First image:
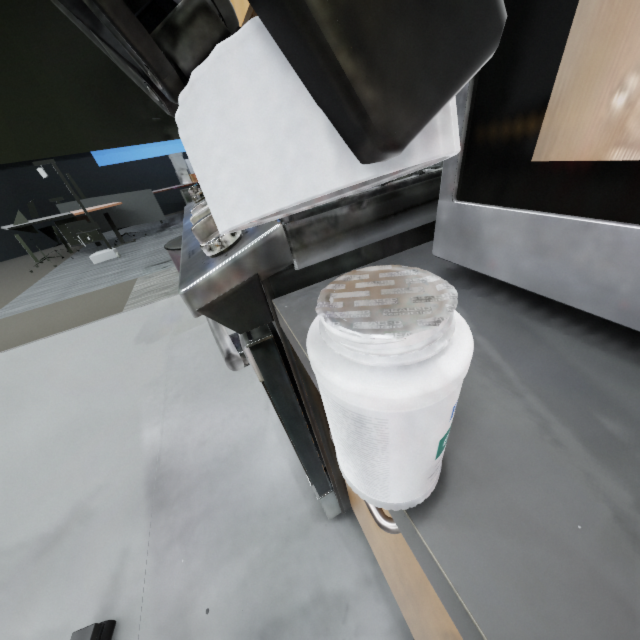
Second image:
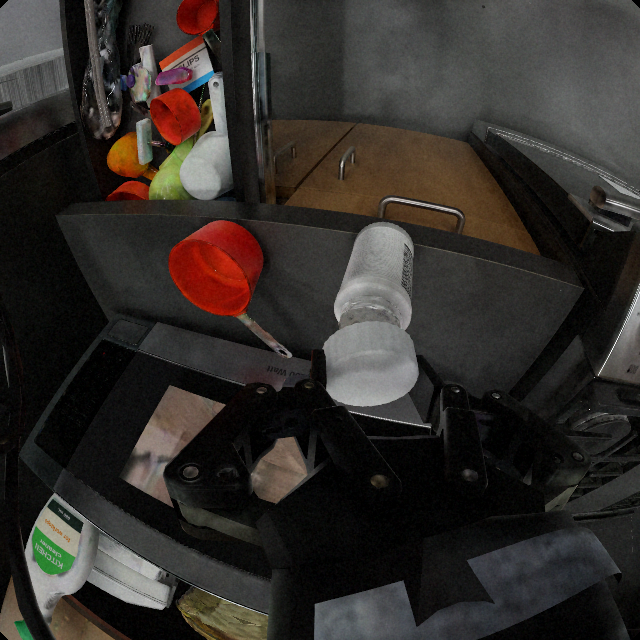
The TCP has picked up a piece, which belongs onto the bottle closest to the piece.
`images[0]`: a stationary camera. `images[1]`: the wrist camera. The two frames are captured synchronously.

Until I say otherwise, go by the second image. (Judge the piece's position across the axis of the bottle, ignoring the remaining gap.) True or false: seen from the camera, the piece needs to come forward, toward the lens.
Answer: False
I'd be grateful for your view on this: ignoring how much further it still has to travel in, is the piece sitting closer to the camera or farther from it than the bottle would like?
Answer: closer
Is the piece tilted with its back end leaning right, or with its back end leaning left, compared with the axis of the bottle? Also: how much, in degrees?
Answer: 14° right
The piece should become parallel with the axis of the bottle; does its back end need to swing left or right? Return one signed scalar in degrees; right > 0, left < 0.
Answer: -14
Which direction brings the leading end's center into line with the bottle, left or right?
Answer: Left
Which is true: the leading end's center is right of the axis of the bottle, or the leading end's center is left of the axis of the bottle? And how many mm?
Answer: 2.1 mm right
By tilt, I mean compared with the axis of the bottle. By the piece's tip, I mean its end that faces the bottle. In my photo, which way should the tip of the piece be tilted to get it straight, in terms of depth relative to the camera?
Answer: Toward the camera
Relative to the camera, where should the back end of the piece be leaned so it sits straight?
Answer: Away from the camera
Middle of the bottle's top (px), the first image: (381, 293)
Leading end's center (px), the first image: (330, 198)
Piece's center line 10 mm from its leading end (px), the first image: (317, 148)
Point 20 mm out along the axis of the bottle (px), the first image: (380, 225)
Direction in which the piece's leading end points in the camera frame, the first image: [0.29, 0.87, 0.39]
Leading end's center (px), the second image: (367, 354)
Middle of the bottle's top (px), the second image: (368, 329)
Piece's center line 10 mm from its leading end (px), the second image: (369, 368)
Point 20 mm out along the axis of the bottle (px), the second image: (364, 354)
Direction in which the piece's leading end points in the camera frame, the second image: [0.01, -0.70, 0.72]
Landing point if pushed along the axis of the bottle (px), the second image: (374, 317)
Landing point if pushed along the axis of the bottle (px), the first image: (344, 304)
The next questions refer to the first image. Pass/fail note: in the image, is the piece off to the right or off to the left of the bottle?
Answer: Off to the left
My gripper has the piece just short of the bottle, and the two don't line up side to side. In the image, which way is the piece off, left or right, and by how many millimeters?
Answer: Left, 11.2 mm
